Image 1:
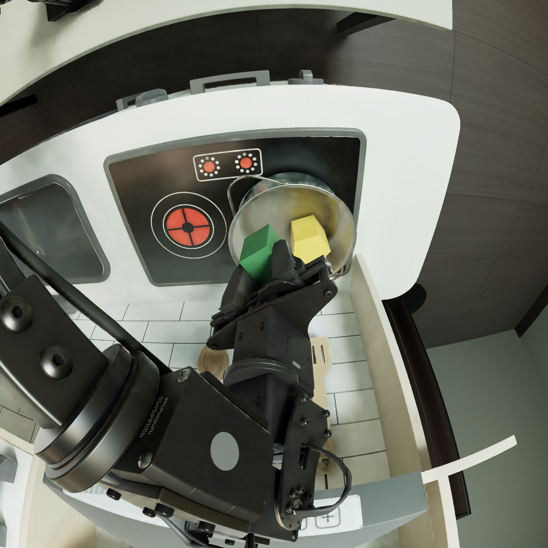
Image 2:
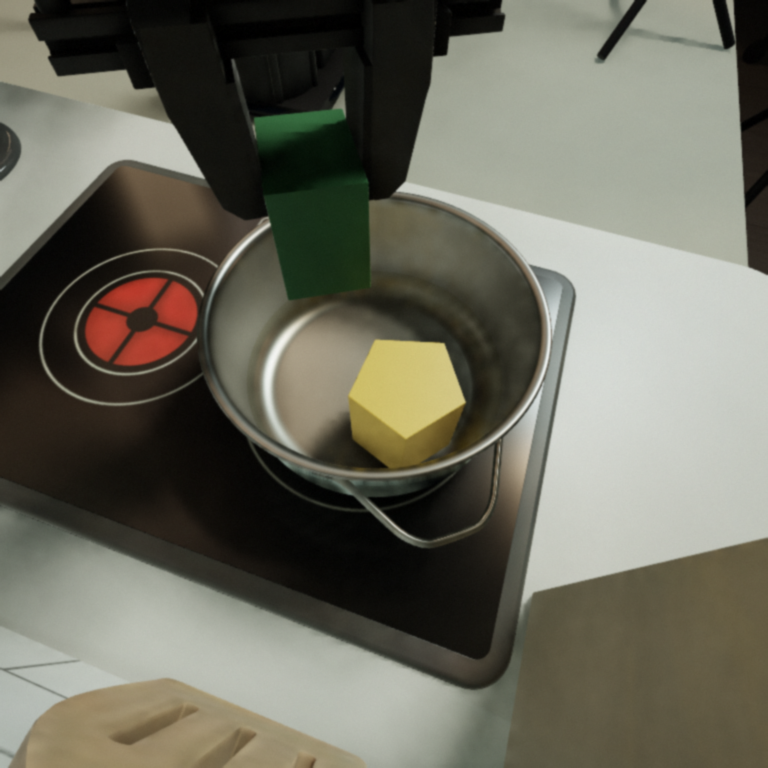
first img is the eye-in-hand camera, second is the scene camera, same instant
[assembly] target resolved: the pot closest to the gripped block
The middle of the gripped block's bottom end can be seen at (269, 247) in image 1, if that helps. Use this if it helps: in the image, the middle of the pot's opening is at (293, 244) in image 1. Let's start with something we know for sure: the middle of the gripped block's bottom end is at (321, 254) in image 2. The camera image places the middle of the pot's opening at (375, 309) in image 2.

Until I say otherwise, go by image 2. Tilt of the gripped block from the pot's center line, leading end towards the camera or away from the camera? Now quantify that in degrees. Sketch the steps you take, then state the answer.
Leading end at (321, 254)
30 mm back along its center line: (309, 169)
If it were straight, that would be at (310, 175)
The difference has a component of 7.3 px away from the camera
At about 2.37 px/mm, that's 7.3 / 2.37 = 3.1 mm
Its back end leans asin(3.1 / 30) = 6° that way, so its leading end points towards the camera
Answer: 6° towards

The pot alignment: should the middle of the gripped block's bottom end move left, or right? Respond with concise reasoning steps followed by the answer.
Leading end at (321, 254), pot at (375, 309)
Gap along the axis ≈ 11.9 mm
Pushed straight in, it lands at (324, 277)
Its miss has a component of 48.8 px left
Scale that way ≈ 2.85 px/mm
Offset = 48.8 / 2.85 = 17.1 mm
Answer: Right

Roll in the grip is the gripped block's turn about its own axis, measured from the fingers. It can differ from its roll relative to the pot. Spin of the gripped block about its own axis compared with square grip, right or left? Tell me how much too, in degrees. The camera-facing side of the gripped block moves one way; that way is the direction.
2° left

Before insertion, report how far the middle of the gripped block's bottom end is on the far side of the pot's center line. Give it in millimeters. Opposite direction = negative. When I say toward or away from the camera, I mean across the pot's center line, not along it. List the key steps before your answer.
Image 2: leading end at (321, 254), pot at (375, 309)
Image 1: leading end at (269, 247), pot at (293, 244)
Let g be the gap along the axis, d the offset away from image 2's camera, and s the offset to the right in image 2
s ≈ -17.1 mm
In image 2 it looks 18.1 mm out along the axis: 0.61 g + 0.79 d + 0.07 s = 18.1
In image 1 it looks -0.3 mm out along the axis: 0.6 g - 0.76 d - 0.25 s = -0.3
Solving: g = 11.8 mm, d = 15.3 mm
Answer: 15.3

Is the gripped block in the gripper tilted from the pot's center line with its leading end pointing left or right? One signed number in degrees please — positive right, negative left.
0

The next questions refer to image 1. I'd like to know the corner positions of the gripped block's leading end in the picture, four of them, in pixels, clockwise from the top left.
(244, 238), (269, 223), (294, 255), (270, 268)

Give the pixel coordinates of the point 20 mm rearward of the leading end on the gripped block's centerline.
(268, 260)

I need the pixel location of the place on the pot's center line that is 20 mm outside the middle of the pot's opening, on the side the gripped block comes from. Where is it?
(295, 257)

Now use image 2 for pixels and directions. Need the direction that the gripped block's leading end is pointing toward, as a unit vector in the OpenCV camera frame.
[-0.01, 0.56, 0.83]

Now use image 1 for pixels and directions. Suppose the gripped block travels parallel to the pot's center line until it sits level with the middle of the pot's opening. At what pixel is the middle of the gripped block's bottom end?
(269, 239)
